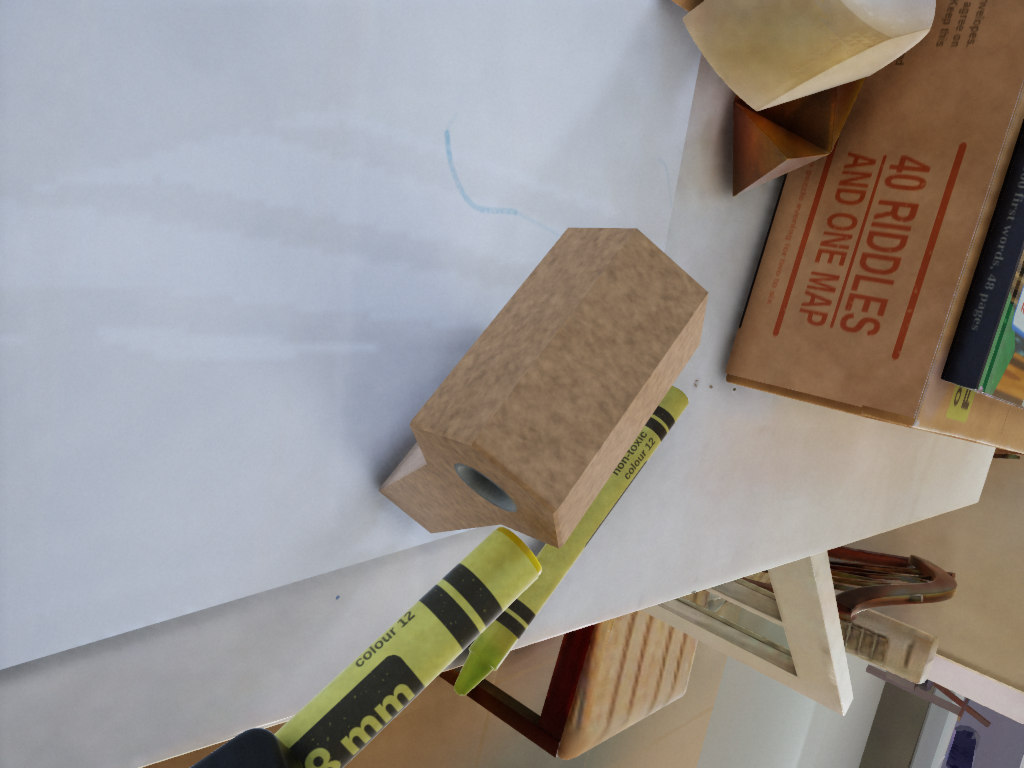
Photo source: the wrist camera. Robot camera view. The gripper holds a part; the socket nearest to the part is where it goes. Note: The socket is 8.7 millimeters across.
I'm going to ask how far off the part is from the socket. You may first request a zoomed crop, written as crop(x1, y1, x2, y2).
crop(280, 368, 680, 768)
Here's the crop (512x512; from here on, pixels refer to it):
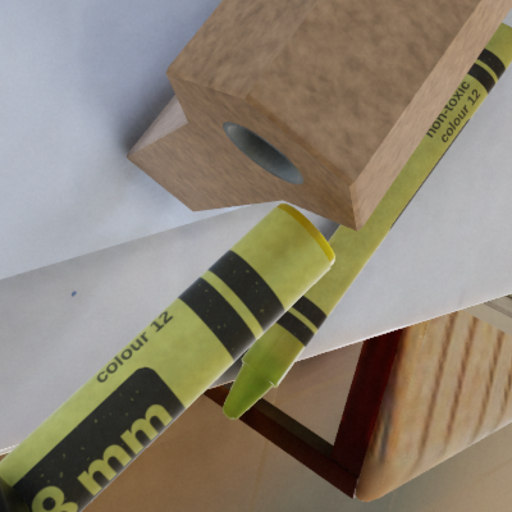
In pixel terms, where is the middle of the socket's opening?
(262, 153)
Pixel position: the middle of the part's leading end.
(308, 231)
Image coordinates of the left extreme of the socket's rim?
(227, 128)
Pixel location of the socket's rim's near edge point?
(268, 143)
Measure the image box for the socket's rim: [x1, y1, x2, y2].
[228, 126, 298, 180]
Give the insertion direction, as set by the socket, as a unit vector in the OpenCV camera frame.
[0.57, -0.74, 0.36]
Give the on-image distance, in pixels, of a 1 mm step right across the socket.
9.9
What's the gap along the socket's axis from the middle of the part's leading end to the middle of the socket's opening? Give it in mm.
3.6 mm
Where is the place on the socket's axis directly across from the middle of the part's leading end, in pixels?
(241, 182)
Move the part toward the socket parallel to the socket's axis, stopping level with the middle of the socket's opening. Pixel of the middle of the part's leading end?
(329, 202)
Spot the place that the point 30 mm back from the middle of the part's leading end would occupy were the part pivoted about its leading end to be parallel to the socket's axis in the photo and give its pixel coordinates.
(117, 505)
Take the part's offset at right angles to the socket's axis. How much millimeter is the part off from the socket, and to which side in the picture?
8.2 mm to the right
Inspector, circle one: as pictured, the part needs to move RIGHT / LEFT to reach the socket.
Left
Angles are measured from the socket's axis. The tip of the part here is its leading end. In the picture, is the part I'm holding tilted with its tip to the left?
No
